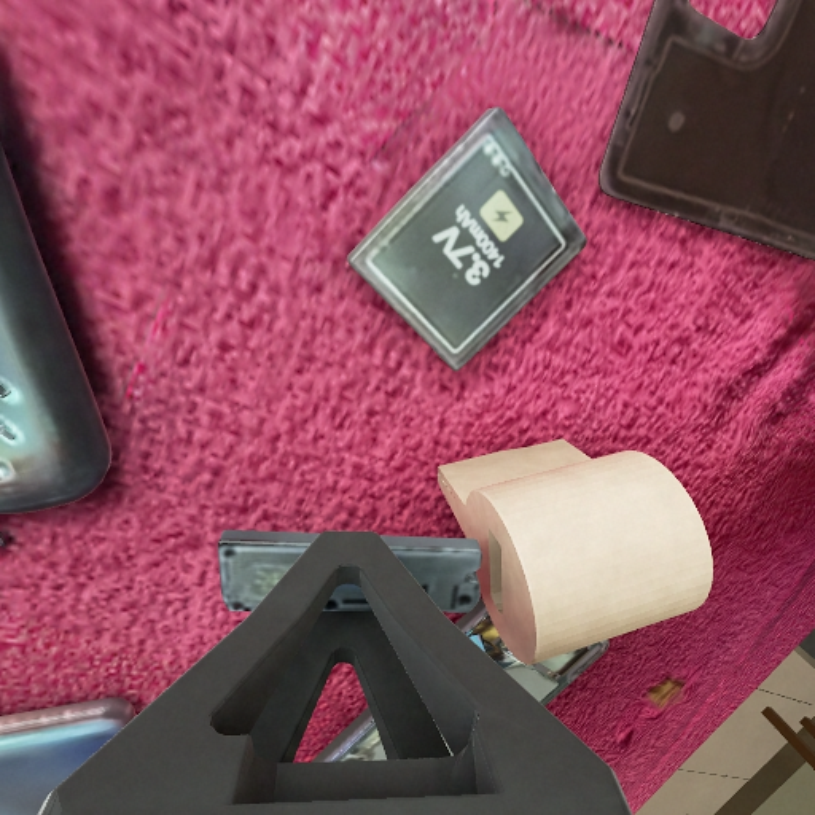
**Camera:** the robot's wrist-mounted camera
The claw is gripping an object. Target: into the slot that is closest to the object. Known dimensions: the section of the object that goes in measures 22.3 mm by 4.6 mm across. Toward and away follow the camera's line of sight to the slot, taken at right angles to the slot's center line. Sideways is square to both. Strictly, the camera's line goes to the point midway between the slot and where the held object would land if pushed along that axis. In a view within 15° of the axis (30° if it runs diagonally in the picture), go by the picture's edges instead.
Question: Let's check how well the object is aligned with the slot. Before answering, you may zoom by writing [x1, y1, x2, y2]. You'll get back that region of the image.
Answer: [170, 400, 550, 780]
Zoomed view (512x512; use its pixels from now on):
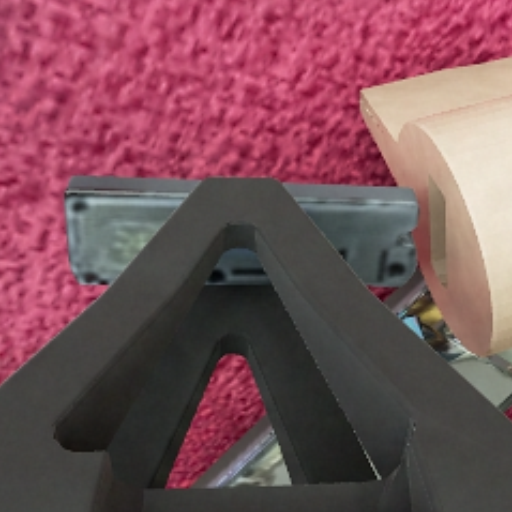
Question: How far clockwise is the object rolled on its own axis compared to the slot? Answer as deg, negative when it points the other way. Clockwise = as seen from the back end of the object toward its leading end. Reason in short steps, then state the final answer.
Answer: Across its leading end, its midline runs from (412, 275) to (424, 200)
Matched to the slot, that would run from (411, 273) to (425, 202)
So it's rolled about 3° counterclockwise
Answer: -3
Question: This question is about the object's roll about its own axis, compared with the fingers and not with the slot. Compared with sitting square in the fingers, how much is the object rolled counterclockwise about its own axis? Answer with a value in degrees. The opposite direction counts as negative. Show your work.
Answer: Across its leading end, its midline runs from (412, 275) to (424, 200)
Square in the fingers, that would run from (411, 272) to (425, 202)
So it's rolled about 4° counterclockwise
Answer: 4
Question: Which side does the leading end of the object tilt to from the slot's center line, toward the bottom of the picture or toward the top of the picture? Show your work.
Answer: Leading end at (418, 238)
50 mm back along its center line: (157, 235)
If it were straight, that would be at (161, 314)
The difference has a component of 77.4 px toward the top of the picture
At about 5.69 px/mm, that's 77.4 / 5.69 = 13.6 mm
Its back end leans asin(13.6 / 50) = 16° that way, so its leading end points toward the bottom of the picture
Answer: down
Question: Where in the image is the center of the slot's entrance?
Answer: (437, 234)
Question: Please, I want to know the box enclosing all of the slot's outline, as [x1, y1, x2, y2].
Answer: [428, 171, 447, 288]
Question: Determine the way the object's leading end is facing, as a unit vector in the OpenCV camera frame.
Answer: [0.99, 0.05, 0.10]
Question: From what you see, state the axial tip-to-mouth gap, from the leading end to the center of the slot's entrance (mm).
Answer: 4.2
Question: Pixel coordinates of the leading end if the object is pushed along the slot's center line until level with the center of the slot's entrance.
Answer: (438, 233)
